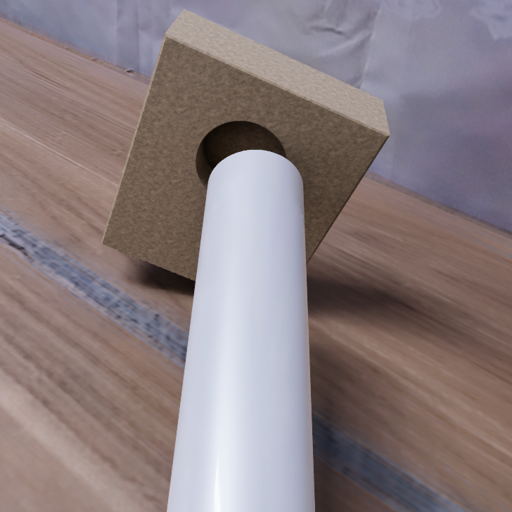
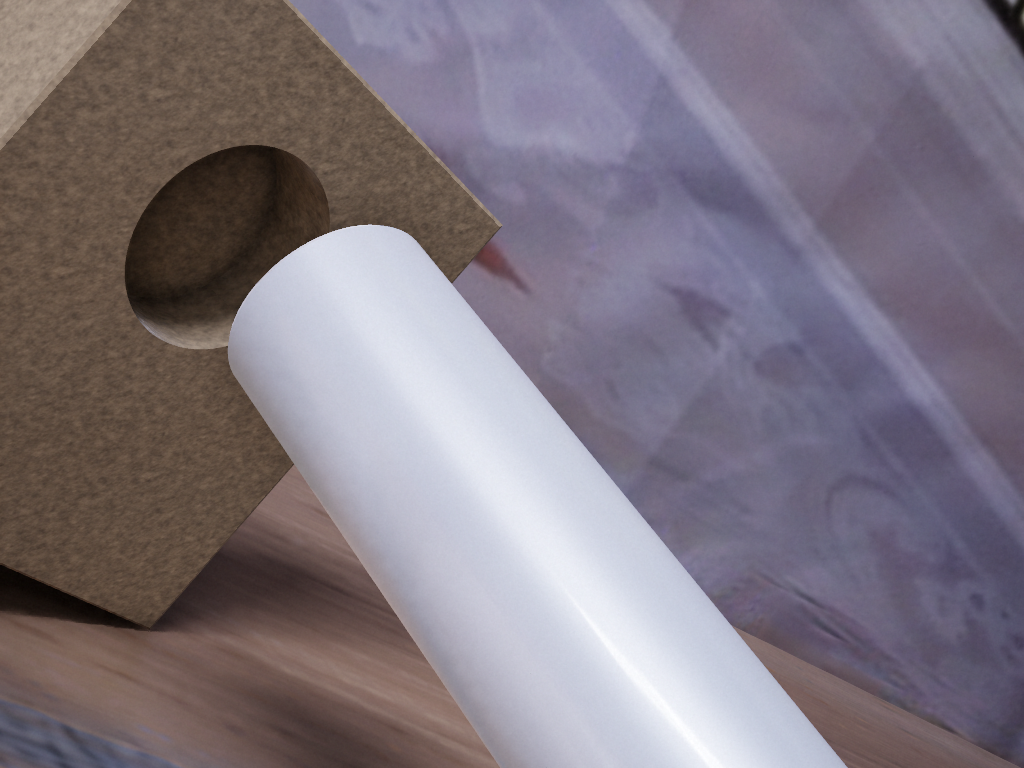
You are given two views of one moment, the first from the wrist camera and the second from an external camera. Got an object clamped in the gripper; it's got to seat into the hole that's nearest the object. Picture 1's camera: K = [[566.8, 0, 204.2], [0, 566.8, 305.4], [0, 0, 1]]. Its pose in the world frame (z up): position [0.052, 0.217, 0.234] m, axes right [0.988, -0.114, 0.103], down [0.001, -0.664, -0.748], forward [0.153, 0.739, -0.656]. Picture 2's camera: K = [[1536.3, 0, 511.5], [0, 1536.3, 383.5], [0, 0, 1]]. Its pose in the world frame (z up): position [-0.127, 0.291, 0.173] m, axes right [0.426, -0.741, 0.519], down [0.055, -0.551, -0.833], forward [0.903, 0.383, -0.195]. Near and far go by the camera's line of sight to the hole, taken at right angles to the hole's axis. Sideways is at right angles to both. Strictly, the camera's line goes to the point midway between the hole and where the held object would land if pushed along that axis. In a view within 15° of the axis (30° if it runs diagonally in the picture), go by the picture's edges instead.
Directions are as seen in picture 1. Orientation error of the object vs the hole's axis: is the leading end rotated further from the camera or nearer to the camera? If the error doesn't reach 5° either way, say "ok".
nearer
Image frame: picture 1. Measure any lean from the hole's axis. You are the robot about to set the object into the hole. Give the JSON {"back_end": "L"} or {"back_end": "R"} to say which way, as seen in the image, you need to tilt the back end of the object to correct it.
{"back_end": "L"}
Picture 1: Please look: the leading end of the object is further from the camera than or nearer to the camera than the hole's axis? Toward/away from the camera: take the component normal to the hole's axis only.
nearer
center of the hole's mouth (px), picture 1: (240, 165)
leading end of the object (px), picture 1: (255, 187)
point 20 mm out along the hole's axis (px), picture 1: (235, 186)
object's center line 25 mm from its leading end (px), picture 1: (253, 226)
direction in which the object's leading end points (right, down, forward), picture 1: [0.08, -0.78, 0.62]
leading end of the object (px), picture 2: (325, 307)
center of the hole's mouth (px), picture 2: (231, 250)
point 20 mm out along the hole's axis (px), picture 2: (284, 301)
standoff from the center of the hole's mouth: 21 mm
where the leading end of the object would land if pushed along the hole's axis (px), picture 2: (268, 254)
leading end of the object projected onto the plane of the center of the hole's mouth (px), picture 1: (259, 165)
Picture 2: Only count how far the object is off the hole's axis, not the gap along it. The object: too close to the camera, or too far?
Too far
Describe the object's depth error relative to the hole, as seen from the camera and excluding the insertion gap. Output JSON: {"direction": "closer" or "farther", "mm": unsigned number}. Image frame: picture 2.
{"direction": "farther", "mm": 8}
